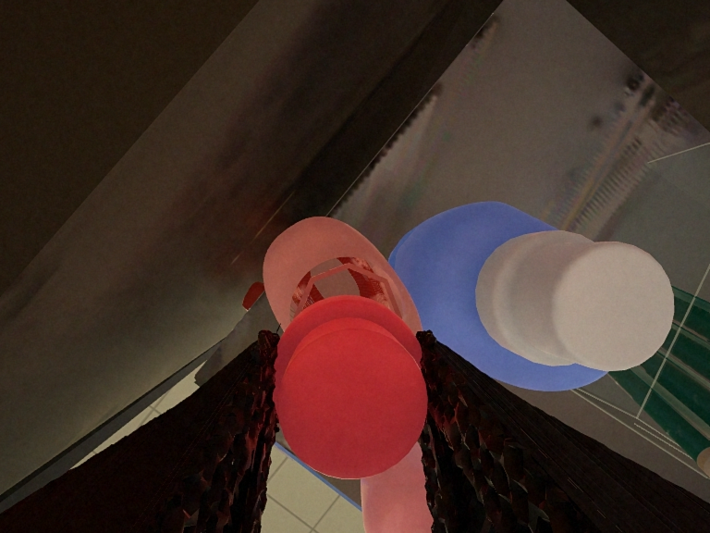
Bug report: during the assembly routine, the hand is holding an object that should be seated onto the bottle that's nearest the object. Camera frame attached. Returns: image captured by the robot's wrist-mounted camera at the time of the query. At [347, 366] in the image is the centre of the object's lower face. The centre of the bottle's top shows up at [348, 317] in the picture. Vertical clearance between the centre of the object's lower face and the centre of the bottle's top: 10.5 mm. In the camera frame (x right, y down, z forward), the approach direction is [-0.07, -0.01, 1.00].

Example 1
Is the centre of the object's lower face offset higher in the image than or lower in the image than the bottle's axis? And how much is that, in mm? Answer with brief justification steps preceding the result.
Leading end at [347, 366], bottle at [348, 317]
Gap along the axis ≈ 10.5 mm
Pushed straight on, it lands at [345, 356]
Its miss has a component of 39.2 px toward the bottom of the picture
Scale that way ≈ 3.54 px/mm
Offset = 39.2 / 3.54 = 11.1 mm
Final answer: 11.1 mm lower
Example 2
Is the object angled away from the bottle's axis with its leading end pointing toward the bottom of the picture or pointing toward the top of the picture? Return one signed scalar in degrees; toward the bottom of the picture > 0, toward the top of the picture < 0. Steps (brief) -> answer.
Leading end at [347, 366]
20 mm back along its center line: [351, 392]
If it were straight, that would be at [352, 394]
The difference has a component of 1.3 px toward the top of the picture
At about 4.98 px/mm, that's 1.3 / 4.98 = 0.3 mm
Its rear end leans asin(0.3 / 20) = 1° that way, so its leading end points toward the bottom of the picture
Final answer: 1
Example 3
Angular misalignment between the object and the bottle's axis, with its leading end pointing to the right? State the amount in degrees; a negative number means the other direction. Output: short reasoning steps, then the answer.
Leading end at [347, 366]
20 mm back along its center line: [351, 392]
If it were straight, that would be at [352, 394]
The difference has a component of 0.6 px to the left
At about 4.98 px/mm, that's 0.6 / 4.98 = 0.1 mm
Its rear end leans asin(0.1 / 20) = 0° that way
Final answer: 0
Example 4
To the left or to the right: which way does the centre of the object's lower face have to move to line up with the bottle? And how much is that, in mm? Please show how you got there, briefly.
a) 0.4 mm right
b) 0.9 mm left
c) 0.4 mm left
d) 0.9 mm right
Leading end at [347, 366], bottle at [348, 317]
Gap along the axis ≈ 10.5 mm
Pushed straight on, it lands at [345, 356]
Its miss has a component of 3.1 px to the left
Scale that way ≈ 3.54 px/mm
Offset = 3.1 / 3.54 = 0.9 mm
Final answer: d
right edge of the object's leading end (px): [417, 365]
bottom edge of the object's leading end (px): [347, 438]
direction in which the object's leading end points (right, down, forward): [-0.07, 0.01, 1.00]
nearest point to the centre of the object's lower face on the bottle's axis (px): [350, 323]
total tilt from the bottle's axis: 1 degree
